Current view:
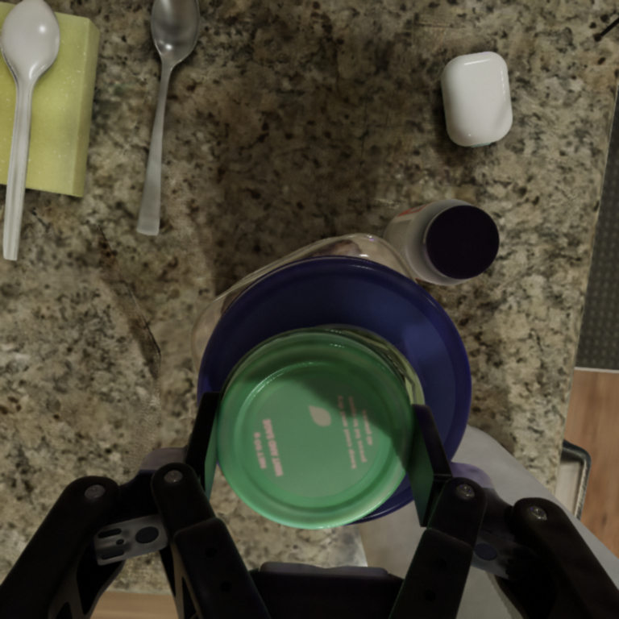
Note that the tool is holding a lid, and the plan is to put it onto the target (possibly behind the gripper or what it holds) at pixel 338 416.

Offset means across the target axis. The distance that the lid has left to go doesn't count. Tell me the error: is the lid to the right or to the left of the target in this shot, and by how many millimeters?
To the left, 9.4 millimeters

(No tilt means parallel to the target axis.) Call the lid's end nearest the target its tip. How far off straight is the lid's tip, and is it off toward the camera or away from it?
3°, toward the camera

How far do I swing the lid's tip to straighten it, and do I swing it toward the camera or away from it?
3°, away from the camera

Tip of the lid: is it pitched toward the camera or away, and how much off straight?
Toward, 3°
